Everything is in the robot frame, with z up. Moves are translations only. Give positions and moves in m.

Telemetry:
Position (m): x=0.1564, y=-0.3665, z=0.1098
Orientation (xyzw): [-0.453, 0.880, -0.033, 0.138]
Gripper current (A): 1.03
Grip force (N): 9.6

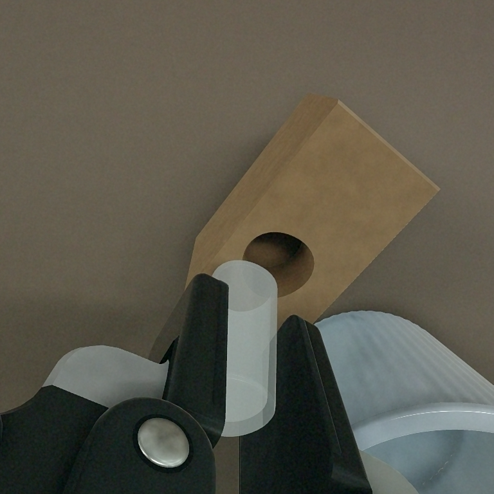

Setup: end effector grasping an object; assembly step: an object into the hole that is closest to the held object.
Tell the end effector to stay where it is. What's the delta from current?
x=0.0000, y=0.0000, z=0.0000
